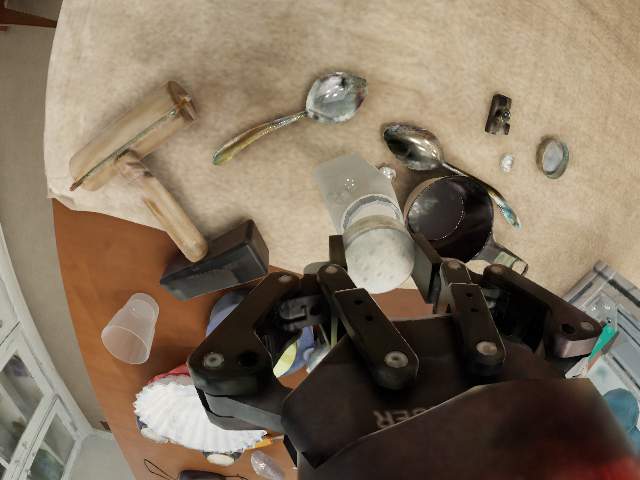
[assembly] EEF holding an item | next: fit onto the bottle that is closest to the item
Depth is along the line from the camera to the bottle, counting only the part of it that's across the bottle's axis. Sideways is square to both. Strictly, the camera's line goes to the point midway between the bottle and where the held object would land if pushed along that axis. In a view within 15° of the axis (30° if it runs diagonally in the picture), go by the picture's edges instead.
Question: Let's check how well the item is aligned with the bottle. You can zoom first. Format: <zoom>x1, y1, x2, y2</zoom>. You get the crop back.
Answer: <zoom>280, 200, 420, 340</zoom>
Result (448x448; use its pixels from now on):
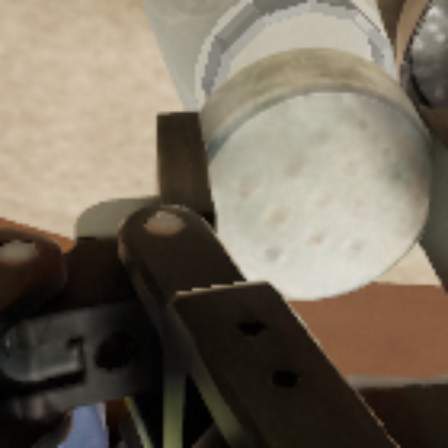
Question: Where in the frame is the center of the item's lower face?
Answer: [302, 152]
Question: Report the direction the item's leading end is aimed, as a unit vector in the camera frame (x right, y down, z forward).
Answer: [-0.02, -0.48, 0.88]
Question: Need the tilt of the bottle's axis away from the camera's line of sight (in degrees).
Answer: 29°
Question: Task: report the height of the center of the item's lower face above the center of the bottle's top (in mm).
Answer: 11.0 mm
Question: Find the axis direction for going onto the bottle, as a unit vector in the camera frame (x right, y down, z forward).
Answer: [-0.10, -0.44, 0.89]
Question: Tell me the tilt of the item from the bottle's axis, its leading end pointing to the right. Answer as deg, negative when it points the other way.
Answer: 5
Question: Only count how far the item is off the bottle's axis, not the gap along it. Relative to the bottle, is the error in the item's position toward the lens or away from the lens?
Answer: Away from the lens
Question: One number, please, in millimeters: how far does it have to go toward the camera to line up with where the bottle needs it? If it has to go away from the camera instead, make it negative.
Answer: +3.2 mm
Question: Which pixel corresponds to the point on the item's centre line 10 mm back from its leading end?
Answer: [312, 183]
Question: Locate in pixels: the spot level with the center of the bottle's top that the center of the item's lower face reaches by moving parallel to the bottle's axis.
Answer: [287, 125]
